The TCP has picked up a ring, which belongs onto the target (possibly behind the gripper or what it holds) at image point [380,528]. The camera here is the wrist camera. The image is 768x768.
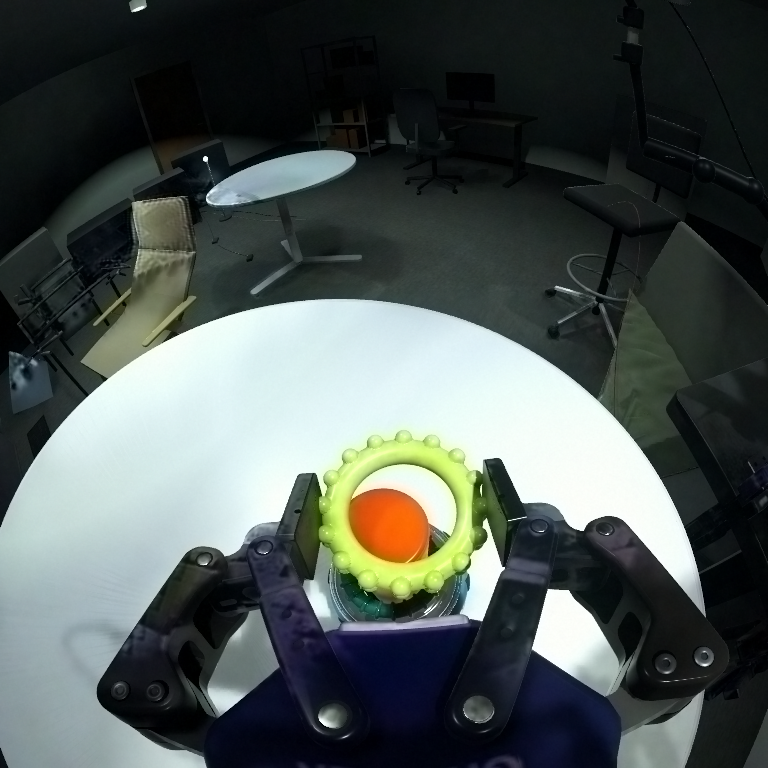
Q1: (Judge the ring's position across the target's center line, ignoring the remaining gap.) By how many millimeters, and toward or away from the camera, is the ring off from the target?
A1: 1 mm away from the camera.

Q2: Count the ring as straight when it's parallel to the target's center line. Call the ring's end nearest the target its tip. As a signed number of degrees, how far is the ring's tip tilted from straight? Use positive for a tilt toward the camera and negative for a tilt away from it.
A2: -4°

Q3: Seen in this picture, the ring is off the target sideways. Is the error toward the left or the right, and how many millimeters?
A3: Toward the right, 10 mm
